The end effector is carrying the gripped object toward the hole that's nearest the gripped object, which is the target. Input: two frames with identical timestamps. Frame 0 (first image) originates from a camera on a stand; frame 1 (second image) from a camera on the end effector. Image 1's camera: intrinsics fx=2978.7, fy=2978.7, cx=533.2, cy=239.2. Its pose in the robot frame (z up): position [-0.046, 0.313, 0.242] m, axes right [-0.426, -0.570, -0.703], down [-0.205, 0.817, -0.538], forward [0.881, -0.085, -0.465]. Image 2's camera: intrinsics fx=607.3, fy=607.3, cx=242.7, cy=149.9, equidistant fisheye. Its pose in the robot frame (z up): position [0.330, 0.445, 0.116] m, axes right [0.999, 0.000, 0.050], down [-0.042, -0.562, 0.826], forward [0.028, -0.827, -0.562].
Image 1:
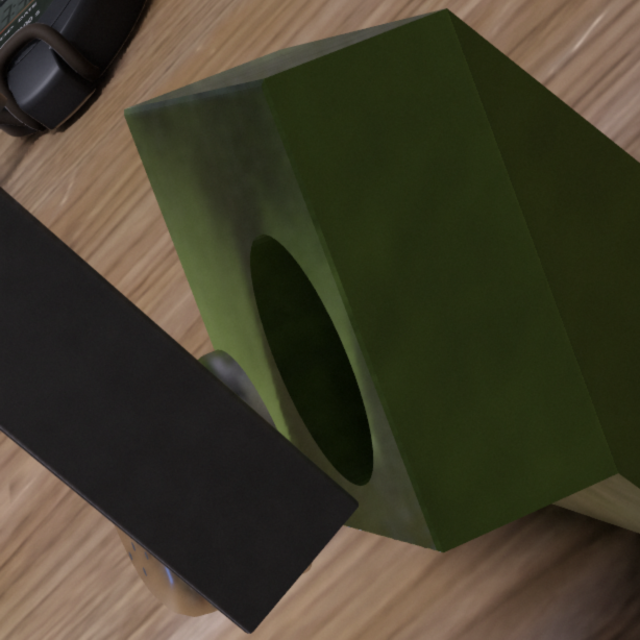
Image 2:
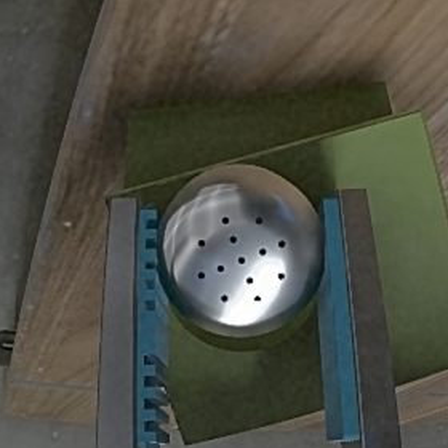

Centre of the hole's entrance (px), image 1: [310, 360]
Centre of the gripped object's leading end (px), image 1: [260, 461]
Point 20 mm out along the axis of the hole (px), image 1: [181, 415]
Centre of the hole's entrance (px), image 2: [242, 277]
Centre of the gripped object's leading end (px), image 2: [238, 240]
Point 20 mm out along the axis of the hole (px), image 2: [245, 297]
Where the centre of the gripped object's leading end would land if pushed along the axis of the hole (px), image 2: [237, 233]
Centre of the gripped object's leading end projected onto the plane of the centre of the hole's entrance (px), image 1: [333, 429]

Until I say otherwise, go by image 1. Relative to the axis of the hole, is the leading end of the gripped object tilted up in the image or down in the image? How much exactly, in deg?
Down, 1 degree

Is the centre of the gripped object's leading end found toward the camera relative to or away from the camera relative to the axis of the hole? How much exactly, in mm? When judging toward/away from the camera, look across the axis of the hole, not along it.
Away, 3.3 mm

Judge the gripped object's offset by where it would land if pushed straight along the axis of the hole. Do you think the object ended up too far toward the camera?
No

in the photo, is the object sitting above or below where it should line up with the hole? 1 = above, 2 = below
2

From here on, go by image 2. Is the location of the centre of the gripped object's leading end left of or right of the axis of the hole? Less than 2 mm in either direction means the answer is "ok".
ok

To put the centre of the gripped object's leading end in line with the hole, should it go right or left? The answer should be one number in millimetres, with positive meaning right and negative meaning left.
1.2
